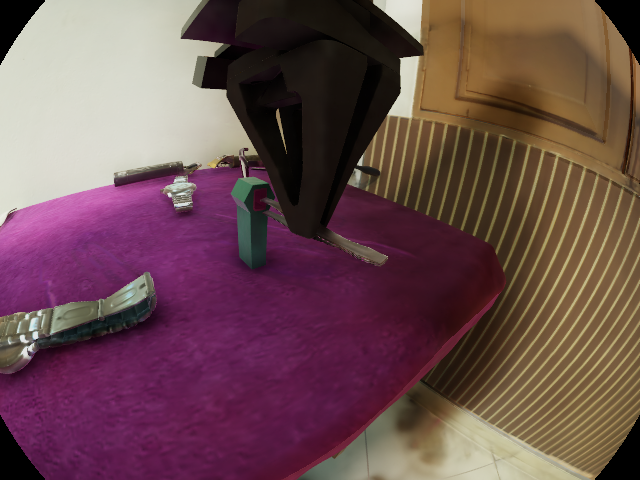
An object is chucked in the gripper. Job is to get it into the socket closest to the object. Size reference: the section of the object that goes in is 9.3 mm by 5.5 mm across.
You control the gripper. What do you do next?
Swing the object's tail end 3° down in the image, pivoting on its leading end. Twist it 11° clockwise, as seen from its tail end. Move the object 1.8 mm up in the image and 3.0 mm toward the camera. Then push it straight in.
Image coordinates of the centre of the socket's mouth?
(260, 199)
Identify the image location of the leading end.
(264, 205)
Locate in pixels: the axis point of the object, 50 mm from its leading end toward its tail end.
(325, 235)
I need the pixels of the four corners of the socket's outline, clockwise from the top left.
(254, 191), (266, 189), (265, 207), (254, 209)
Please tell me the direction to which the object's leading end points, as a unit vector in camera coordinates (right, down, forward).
[-0.70, -0.36, 0.61]
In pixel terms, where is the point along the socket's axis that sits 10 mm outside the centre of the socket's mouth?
(269, 204)
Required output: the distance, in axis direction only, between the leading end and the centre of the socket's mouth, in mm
1.9 mm
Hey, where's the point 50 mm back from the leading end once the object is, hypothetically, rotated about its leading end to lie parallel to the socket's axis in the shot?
(322, 239)
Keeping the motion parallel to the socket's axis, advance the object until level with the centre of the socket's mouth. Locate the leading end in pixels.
(262, 204)
